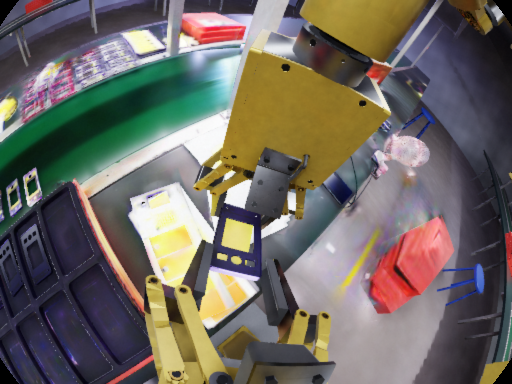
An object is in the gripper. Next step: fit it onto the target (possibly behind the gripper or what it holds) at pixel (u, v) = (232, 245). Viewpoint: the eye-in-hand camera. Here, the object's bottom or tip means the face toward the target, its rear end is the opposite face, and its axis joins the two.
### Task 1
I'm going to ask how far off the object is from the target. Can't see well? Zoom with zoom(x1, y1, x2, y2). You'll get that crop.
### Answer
zoom(160, 150, 330, 320)
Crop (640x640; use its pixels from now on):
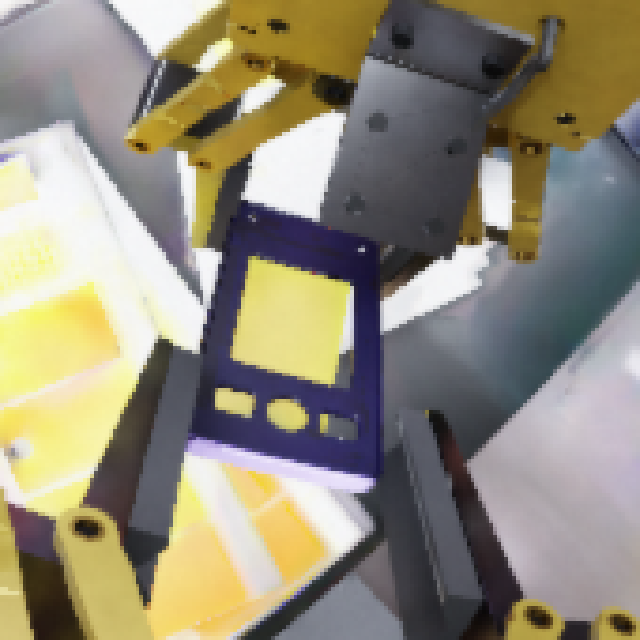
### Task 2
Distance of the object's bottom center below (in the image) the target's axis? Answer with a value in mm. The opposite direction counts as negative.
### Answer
2.5
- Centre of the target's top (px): (273, 357)
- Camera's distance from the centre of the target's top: 27.8 cm
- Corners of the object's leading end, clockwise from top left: (231, 208), (375, 251), (375, 498), (173, 451)
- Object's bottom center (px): (292, 334)
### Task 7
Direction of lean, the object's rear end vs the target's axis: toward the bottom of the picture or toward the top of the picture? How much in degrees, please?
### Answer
Up, 28.5°
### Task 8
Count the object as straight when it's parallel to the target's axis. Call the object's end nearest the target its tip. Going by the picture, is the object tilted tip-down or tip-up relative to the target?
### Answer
tip-down
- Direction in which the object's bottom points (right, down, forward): [-0.34, 0.80, 0.50]
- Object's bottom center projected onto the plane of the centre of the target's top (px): (269, 364)
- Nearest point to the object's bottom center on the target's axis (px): (297, 327)
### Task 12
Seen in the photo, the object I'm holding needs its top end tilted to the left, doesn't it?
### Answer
Yes
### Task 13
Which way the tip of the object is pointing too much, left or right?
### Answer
It points too much to the left.
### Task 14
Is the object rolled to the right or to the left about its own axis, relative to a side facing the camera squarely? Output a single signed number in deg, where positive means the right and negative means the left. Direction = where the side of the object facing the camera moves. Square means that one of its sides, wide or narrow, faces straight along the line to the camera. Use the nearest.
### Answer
11.4
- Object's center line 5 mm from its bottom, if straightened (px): (295, 330)
